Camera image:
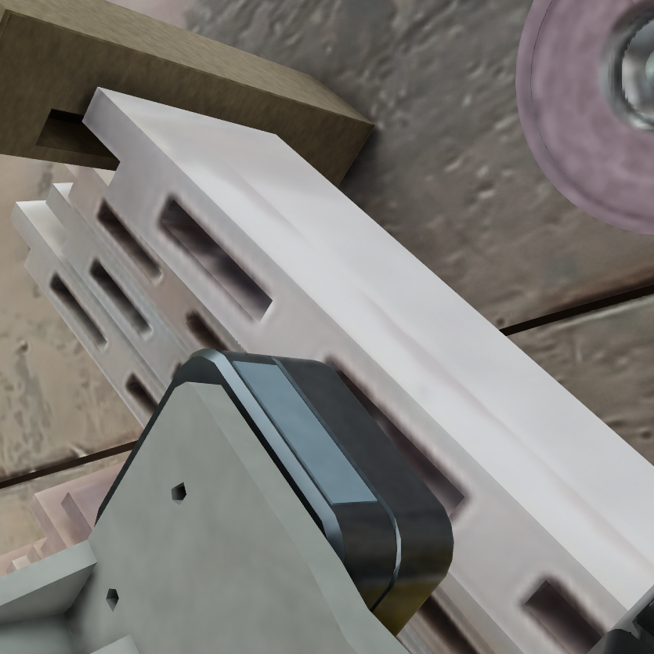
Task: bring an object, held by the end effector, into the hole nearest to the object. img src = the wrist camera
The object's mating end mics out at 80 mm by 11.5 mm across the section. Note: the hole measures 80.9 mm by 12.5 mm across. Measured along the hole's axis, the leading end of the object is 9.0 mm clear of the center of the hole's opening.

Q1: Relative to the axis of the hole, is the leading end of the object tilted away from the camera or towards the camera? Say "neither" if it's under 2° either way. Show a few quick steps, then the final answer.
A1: If it were straight, the object would be seen about 51° from end-on
It's seen about 48° from end-on
Its back end leans 51 - 48 = 3° towards the camera, so its leading end points away from the camera
Answer: away
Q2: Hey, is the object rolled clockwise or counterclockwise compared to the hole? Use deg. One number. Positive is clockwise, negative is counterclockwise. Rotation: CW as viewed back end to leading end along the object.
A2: -1
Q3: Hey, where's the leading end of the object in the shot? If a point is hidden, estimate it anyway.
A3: (189, 128)
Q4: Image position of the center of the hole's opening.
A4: (144, 146)
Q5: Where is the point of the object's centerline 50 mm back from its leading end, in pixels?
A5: (282, 215)
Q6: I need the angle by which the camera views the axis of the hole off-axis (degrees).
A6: 50°
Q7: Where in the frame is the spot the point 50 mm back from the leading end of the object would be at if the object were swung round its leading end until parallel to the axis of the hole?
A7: (288, 217)
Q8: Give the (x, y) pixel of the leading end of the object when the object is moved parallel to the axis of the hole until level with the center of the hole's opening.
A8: (172, 113)
